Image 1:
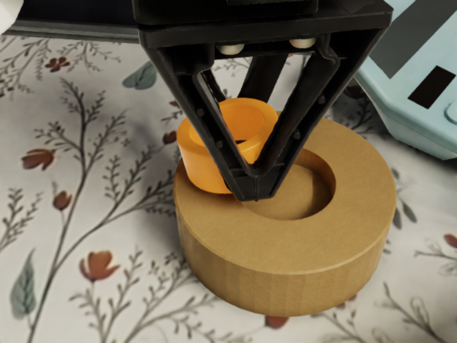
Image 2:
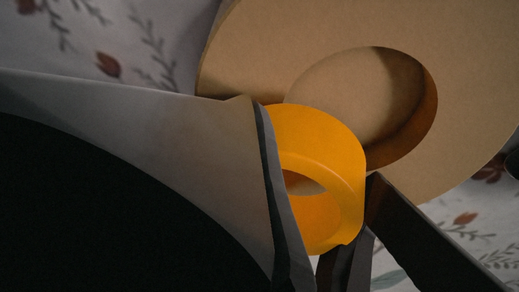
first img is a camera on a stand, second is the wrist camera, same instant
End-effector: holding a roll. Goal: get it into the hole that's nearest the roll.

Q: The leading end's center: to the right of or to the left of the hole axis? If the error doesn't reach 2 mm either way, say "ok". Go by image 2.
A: left
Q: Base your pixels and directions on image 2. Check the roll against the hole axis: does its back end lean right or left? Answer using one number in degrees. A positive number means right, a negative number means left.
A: -12
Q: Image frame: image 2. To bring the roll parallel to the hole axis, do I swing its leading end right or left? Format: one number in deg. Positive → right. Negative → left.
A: -12
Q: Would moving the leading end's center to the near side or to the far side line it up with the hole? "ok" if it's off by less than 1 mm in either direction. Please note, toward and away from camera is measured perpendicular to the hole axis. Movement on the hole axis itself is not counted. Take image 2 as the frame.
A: near side
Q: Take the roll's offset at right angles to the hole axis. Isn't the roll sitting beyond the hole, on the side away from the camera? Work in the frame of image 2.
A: Yes
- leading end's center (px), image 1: (235, 161)
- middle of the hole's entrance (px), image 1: (283, 180)
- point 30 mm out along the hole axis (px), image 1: (288, 121)
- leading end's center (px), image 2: (293, 160)
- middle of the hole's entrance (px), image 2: (356, 118)
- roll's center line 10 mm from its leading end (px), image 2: (286, 187)
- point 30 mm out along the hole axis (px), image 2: (382, 204)
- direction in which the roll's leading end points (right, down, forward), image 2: [0.25, -0.65, 0.72]
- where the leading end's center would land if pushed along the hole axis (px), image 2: (292, 148)
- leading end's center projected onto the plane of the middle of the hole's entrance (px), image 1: (235, 171)
